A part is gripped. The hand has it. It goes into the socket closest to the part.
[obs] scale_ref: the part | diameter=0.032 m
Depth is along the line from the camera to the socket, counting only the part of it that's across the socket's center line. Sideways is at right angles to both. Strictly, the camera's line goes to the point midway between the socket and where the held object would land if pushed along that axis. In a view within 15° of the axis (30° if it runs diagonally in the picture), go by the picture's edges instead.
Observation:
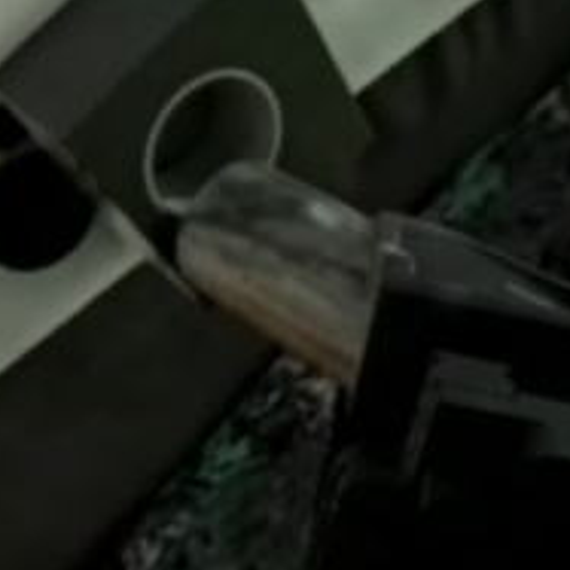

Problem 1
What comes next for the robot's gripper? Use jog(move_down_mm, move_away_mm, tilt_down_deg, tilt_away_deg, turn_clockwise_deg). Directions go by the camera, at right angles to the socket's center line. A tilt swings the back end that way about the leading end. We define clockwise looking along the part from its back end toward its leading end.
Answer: jog(-12.3, -14.9, 3, -5, 0)
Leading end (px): (232, 226)
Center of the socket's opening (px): (215, 148)
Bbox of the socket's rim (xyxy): [151, 76, 275, 217]
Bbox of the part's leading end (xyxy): [176, 160, 282, 290]
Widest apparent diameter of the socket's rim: 151 px
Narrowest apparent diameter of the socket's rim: 112 px
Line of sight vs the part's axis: 51.0°
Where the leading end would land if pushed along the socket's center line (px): (225, 221)
